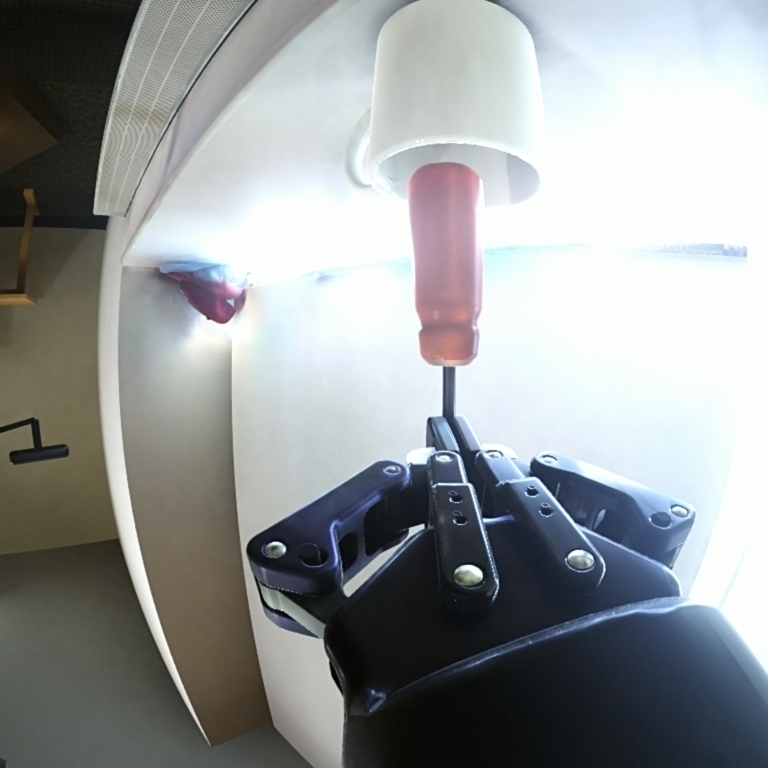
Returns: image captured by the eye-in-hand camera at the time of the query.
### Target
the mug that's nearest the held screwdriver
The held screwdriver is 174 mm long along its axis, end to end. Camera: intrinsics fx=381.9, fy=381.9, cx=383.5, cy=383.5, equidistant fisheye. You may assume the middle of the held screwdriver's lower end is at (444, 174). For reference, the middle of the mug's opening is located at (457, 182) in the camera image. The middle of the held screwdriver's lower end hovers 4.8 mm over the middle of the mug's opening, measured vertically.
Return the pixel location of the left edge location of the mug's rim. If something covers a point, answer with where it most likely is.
(375, 181)
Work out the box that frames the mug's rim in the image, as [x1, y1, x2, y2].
[374, 143, 541, 209]
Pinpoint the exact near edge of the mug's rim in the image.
(459, 143)
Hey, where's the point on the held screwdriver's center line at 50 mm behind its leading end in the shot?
(448, 280)
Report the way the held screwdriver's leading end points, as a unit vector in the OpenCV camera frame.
[-0.02, -0.99, -0.12]
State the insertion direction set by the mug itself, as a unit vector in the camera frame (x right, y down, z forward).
[0.05, -0.99, -0.12]
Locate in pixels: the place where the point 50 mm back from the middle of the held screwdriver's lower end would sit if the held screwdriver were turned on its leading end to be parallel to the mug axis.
(440, 280)
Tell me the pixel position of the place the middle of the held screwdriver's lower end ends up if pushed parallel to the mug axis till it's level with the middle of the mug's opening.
(444, 165)
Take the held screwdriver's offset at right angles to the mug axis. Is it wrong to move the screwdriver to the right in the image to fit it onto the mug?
No
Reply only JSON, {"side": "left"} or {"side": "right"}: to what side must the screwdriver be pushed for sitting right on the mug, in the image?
{"side": "right"}
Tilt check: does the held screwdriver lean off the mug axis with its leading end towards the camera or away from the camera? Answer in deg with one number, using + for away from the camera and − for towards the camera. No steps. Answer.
-1
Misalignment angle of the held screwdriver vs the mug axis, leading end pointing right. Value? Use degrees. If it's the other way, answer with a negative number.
-4
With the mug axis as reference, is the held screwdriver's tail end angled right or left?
right
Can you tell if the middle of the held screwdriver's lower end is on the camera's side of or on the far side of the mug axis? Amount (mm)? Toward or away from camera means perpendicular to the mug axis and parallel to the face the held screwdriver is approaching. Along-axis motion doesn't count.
camera's side, 20.1 mm
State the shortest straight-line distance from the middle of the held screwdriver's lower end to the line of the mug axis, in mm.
21.2 mm
